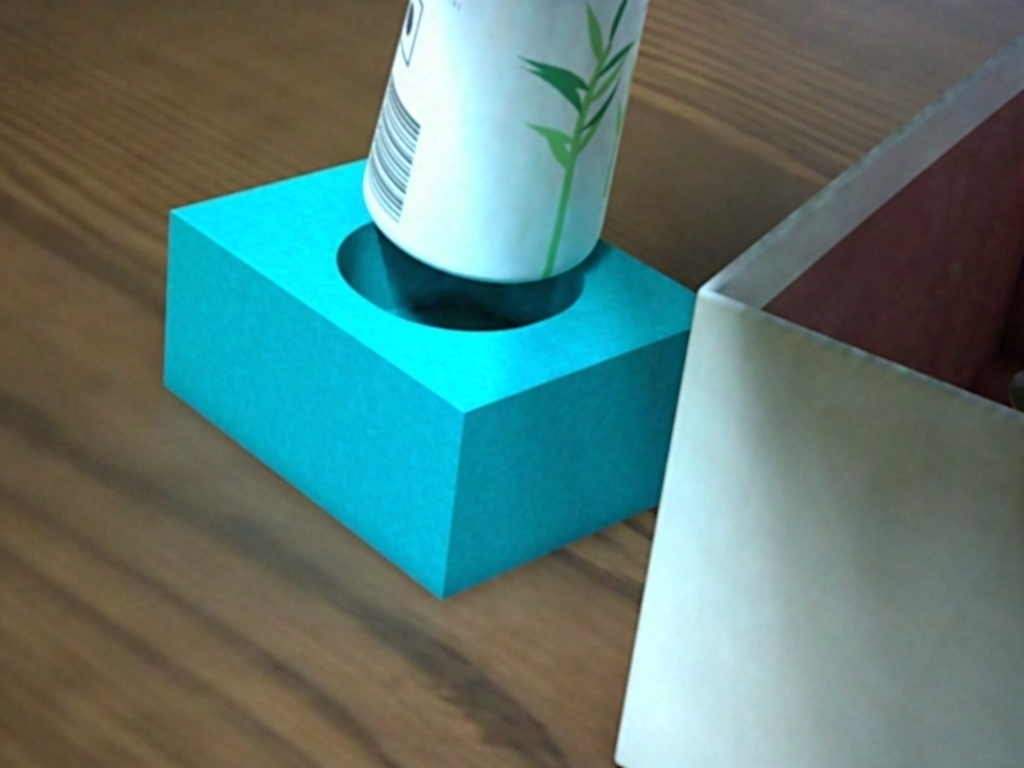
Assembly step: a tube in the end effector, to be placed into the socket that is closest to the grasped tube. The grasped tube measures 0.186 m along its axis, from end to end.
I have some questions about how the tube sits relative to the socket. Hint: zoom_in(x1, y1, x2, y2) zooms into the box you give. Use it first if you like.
zoom_in(210, 0, 680, 470)
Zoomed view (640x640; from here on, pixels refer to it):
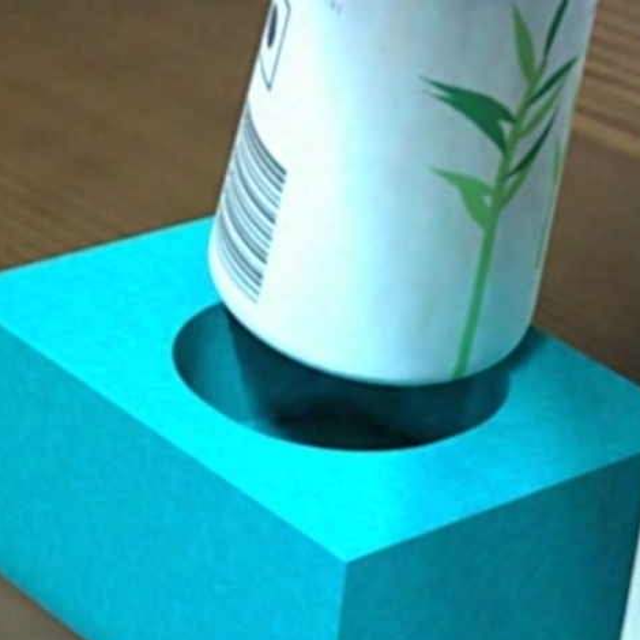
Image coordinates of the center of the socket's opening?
[341, 363]
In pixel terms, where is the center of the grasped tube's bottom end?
[369, 286]
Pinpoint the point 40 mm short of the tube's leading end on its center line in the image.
[422, 58]
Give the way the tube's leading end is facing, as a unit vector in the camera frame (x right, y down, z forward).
[-0.19, 0.74, 0.64]
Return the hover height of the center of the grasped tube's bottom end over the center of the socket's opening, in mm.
7.5 mm
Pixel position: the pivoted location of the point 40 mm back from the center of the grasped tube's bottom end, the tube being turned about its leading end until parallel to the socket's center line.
[400, 32]
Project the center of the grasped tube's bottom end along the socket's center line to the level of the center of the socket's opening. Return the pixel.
[364, 331]
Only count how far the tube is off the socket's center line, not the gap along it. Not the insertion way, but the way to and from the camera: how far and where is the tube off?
11.4 mm too far from the camera
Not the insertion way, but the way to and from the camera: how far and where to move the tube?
11.4 mm closer to the camera
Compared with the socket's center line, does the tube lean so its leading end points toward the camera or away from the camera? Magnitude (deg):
away, 10°
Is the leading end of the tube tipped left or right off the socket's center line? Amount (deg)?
left, 5°
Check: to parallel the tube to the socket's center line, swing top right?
no
